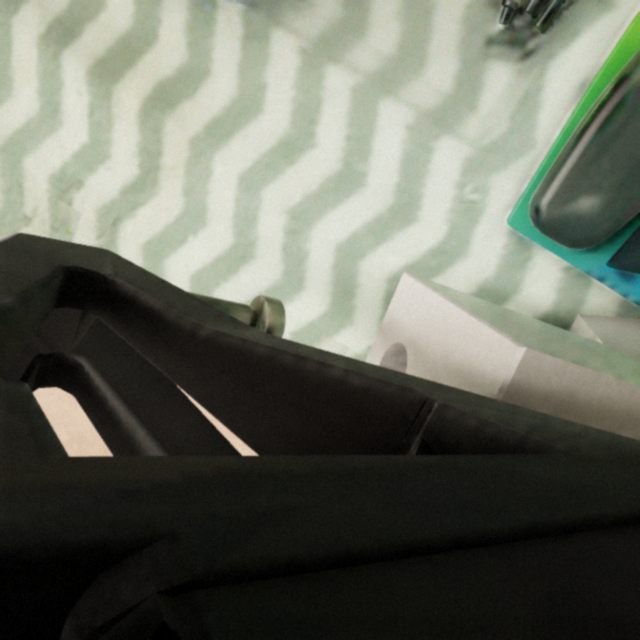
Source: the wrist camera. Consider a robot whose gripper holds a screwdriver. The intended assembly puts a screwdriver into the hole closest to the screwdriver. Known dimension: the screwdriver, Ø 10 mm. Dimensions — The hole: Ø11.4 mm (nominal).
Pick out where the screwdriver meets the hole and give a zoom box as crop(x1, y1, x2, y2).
crop(190, 140, 470, 420)
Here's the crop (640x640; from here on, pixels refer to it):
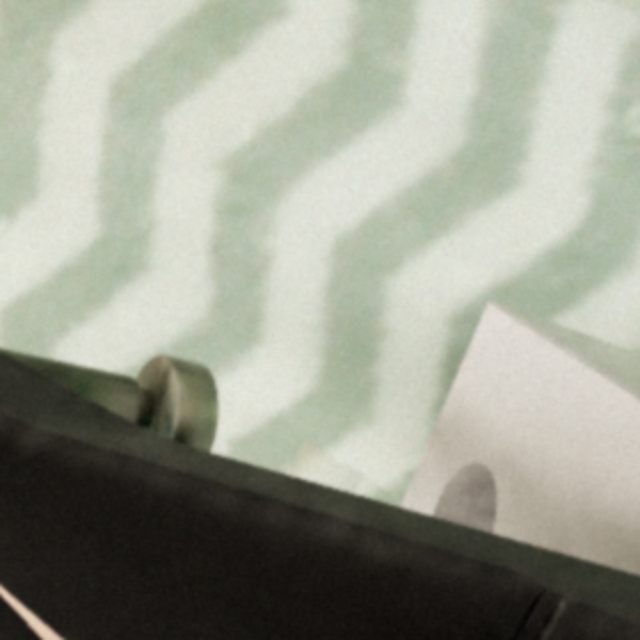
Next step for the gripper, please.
Tilt the screwdriver's rear end 5 deg toward the top of the picture and 11 deg further from the camera, pivoting on its leading end. Shift the screwdriver 1.6 mm toward the bottom of the picture and 0.8 mm nearer to the camera. Then push it straight in.
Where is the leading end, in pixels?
(195, 426)
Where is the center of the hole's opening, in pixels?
(460, 527)
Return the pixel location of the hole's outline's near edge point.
(491, 537)
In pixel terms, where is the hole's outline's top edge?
(479, 462)
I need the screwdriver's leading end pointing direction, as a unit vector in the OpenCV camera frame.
[0.84, 0.18, 0.51]
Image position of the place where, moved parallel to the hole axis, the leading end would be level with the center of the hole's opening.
(461, 508)
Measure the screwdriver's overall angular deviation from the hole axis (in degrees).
12
